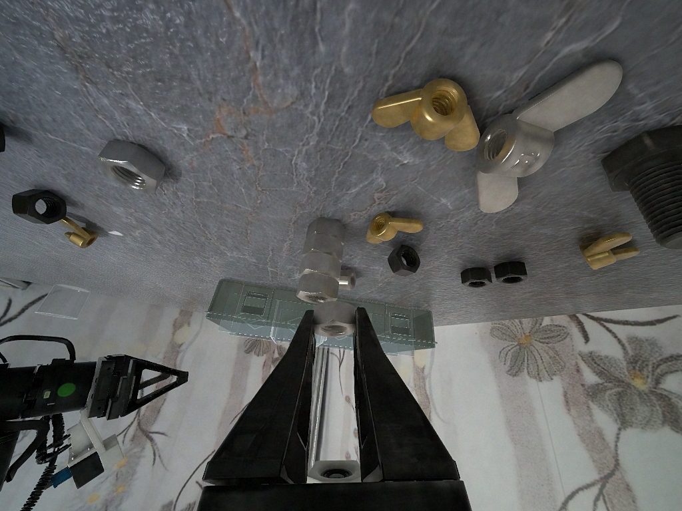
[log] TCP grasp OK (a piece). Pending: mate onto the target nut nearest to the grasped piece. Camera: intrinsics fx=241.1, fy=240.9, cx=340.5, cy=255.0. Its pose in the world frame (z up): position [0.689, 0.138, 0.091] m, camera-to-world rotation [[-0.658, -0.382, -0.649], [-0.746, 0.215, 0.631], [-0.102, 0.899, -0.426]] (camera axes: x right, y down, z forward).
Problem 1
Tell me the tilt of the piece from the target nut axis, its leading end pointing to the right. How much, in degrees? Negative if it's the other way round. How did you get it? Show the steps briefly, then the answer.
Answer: Leading end at (333, 309)
10 mm back along its center line: (333, 325)
If it were straight, that would be at (331, 326)
The difference has a component of 1.7 px to the right
At about 1.75 px/mm, that's 1.7 / 1.75 = 1.0 mm
Its tail end leans asin(1.0 / 10) = 6° that way, so its leading end points to the left
Answer: -6
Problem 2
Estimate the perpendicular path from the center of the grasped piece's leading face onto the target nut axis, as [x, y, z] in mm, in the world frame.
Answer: [4.4, 11.8, 0.0]
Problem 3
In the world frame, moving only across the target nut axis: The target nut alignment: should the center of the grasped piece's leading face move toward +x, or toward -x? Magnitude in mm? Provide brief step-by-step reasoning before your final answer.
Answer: Move to the right ≈ -11.3 mm, along [-0.73, -0.69, 0.00]
Move further from the camera ≈ 5.6 mm, along [-0.69, 0.73, 0.00]
x: -11.3 × -0.73 + 5.6 × -0.69 = 4.4 mm
Answer: 4.4 mm +x
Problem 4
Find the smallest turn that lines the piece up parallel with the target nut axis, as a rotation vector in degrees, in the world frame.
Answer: [-13, -4, 0]
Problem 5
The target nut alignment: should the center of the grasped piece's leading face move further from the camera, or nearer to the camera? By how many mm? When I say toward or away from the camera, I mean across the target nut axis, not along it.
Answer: Unclear from this view: somewhere between 4.0 mm nearer and 7.0 mm further. A closer look or another angle would help.
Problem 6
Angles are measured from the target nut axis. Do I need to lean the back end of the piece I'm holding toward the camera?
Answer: No.
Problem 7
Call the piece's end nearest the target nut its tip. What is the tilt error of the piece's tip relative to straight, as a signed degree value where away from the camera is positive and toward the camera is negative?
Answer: +12°
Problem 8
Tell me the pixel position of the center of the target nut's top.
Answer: (316, 299)
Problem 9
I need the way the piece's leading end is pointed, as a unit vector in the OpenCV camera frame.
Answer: [-0.02, -0.80, 0.60]
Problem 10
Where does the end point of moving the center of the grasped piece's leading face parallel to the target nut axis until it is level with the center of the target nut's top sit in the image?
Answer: (335, 299)
